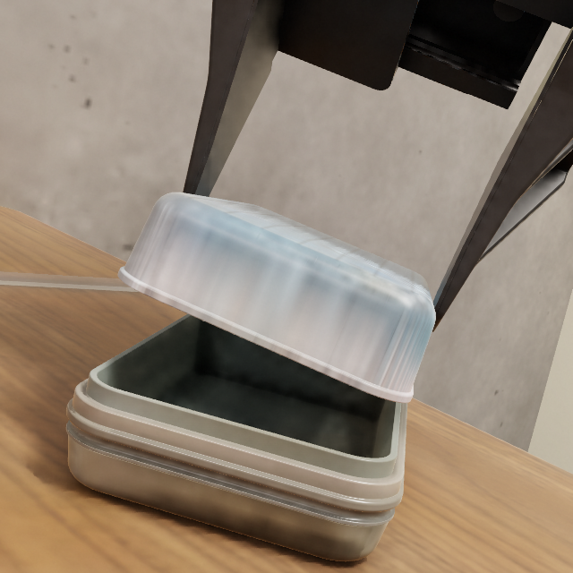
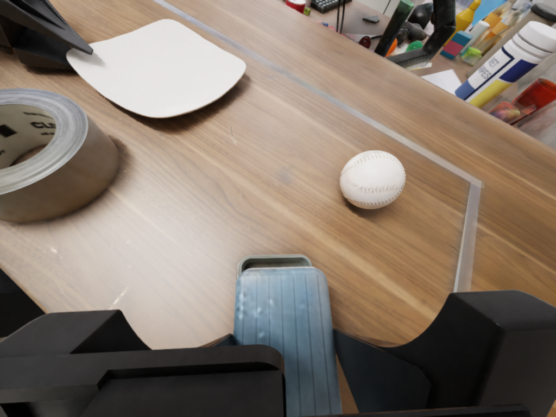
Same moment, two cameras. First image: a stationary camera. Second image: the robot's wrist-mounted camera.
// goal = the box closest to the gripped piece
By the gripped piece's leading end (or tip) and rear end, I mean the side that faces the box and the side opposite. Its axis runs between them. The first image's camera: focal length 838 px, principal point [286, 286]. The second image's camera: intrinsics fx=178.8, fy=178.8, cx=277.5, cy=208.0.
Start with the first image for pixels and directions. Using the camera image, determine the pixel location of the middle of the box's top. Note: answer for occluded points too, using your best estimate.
[275, 365]
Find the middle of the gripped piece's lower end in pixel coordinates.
[290, 316]
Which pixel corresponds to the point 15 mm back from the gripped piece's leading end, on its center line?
[309, 270]
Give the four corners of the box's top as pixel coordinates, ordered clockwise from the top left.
[73, 379], [203, 303], [405, 357], [397, 470]
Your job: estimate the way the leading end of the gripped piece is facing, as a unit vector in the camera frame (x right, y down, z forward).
[-0.38, 0.92, 0.12]
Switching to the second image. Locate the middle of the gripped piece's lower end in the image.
[283, 344]
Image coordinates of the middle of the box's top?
[278, 320]
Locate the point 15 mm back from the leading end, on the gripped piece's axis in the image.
[283, 351]
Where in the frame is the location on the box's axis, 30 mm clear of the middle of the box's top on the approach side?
[285, 327]
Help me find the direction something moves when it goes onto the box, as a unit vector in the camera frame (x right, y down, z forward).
[-0.15, 0.41, 0.90]
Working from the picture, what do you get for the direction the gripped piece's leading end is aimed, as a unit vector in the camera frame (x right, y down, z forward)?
[0.00, 0.35, 0.94]
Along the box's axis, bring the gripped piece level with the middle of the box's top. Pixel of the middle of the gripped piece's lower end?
[280, 340]
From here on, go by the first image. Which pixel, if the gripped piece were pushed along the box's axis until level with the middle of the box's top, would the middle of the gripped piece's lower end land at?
[280, 354]
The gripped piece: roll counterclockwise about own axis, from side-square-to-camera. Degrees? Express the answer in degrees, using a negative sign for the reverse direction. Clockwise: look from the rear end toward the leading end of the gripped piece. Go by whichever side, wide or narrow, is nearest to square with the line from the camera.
-5
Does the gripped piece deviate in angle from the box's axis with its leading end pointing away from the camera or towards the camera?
towards
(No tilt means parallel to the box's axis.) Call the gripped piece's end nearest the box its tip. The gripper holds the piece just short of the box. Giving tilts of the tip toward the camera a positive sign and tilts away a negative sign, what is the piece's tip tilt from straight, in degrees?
+2°
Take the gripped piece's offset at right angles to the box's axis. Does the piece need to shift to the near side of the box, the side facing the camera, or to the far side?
near
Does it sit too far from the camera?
Yes.
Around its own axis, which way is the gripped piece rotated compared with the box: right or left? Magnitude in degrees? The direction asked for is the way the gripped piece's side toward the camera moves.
1 degree left
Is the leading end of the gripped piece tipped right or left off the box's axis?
left
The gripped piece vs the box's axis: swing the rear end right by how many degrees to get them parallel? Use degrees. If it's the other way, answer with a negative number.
-9
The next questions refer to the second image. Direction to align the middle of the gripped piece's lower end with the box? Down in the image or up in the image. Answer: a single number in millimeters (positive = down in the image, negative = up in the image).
-14.6
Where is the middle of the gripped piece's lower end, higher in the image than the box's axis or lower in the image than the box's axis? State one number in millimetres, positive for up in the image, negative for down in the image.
-14.6
